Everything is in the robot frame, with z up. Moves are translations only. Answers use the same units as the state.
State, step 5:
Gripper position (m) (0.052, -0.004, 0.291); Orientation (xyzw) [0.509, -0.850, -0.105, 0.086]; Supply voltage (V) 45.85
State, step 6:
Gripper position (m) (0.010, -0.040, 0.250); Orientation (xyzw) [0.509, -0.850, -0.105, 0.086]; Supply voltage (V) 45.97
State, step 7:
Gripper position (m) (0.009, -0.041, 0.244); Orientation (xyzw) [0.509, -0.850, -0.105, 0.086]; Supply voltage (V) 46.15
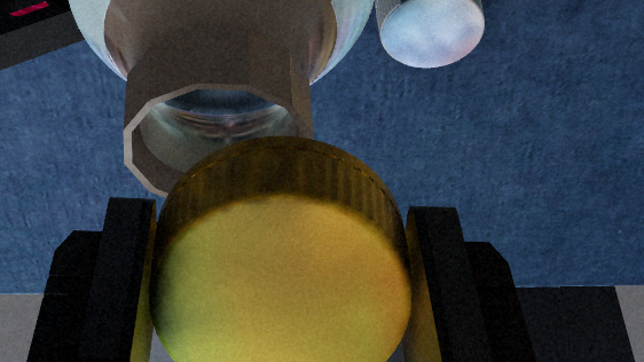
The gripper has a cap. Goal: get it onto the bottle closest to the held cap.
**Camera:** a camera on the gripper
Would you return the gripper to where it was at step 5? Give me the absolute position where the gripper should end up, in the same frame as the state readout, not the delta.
(0.052, -0.004, 0.291)

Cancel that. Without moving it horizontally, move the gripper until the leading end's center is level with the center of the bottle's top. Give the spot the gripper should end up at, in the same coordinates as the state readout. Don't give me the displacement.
(0.009, -0.041, 0.219)

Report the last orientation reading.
[0.509, -0.850, -0.105, 0.086]
